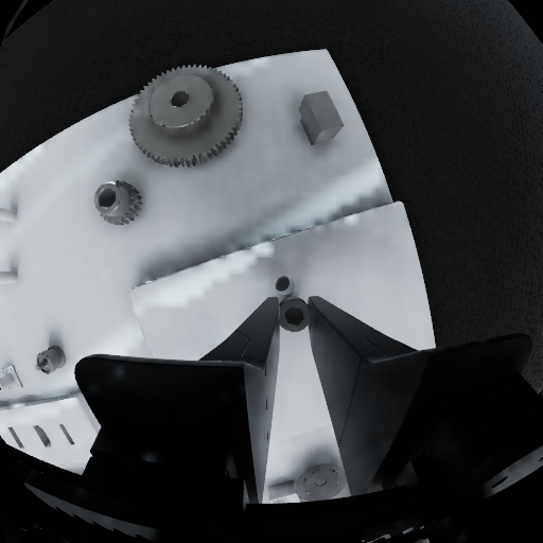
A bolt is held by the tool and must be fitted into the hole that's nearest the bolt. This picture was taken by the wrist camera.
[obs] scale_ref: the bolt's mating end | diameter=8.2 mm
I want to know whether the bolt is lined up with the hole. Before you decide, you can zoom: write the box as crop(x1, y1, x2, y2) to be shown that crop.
crop(240, 240, 350, 350)
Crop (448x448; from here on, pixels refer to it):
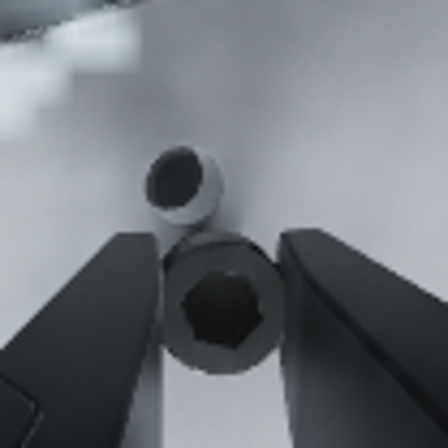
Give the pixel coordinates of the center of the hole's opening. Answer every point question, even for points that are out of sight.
(184,185)
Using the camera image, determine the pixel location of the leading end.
(201,265)
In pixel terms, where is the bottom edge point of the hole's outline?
(183,224)
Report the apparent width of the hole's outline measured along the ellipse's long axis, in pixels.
78
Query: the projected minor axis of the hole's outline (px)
75
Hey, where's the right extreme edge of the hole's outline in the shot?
(222,185)
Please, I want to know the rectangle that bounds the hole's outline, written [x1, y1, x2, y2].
[145, 147, 222, 224]
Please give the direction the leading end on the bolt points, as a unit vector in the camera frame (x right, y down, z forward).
[0.00, -0.02, 1.00]
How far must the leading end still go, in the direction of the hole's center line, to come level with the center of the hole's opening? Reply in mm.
Can't tell exactly from nearly end-on: about 0 to 6 mm. A side view would help.
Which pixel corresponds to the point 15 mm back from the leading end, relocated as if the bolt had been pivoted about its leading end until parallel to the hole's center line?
(225,289)
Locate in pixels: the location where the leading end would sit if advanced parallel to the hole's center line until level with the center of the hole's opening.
(200,264)
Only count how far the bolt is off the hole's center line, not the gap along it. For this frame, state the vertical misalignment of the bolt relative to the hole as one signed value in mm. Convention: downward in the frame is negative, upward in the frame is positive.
-9 mm
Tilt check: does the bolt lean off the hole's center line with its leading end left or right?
right
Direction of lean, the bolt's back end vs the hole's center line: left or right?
left
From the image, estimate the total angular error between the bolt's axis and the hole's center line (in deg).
6
